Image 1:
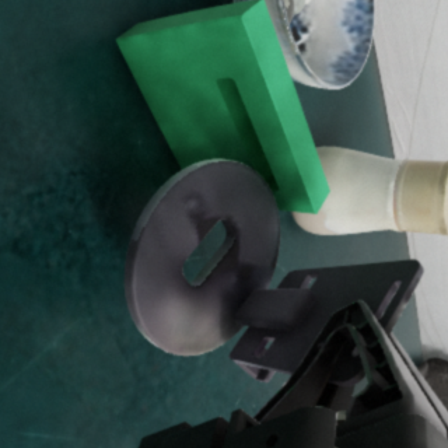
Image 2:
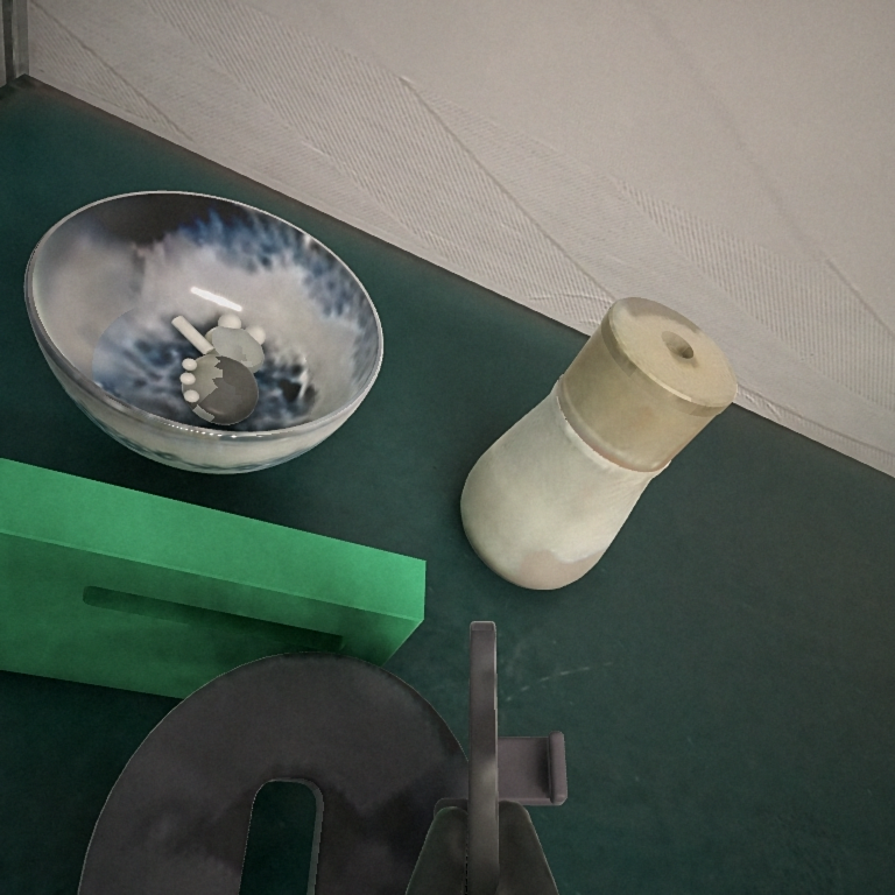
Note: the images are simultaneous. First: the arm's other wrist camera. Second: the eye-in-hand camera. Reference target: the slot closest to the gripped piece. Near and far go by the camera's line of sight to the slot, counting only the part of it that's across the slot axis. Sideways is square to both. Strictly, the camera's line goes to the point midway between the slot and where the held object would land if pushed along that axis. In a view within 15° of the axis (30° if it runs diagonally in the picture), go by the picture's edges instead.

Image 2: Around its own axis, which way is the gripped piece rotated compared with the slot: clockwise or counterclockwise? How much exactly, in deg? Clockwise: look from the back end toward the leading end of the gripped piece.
clockwise, 1 degree
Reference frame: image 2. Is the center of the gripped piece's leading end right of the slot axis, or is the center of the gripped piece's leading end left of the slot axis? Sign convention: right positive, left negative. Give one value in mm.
27.6
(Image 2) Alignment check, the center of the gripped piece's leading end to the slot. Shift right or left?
left
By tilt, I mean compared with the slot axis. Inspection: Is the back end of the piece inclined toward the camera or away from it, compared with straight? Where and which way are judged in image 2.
The back end is inclined 9° away from the camera.
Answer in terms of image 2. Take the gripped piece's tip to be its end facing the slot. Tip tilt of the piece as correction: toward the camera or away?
As correction, the tip should be tilted 9° away from the camera.
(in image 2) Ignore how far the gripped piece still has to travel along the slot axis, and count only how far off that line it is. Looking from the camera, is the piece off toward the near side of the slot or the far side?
Far side
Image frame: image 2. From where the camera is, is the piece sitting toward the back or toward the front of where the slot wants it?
back
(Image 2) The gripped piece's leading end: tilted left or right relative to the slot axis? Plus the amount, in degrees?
left, 1 degree
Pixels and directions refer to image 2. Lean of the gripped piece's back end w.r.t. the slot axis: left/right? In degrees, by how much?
right, 1 degree
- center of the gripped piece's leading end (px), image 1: (268, 191)
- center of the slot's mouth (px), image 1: (249, 138)
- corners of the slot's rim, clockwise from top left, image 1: (214, 78), (233, 77), (280, 191), (263, 190)
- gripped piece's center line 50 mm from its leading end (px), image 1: (203, 270)
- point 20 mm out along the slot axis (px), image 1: (226, 166)
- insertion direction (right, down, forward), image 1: [0.41, -0.68, 0.61]
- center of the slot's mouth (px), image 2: (221, 621)
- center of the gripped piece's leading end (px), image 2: (331, 655)
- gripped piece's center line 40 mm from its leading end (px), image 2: (310, 841)
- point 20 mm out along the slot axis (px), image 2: (200, 703)
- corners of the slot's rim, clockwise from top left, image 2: (83, 584), (351, 637), (339, 653), (82, 604)
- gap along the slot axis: 3.9 mm
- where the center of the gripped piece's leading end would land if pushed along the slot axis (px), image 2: (333, 640)
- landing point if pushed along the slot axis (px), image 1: (272, 185)
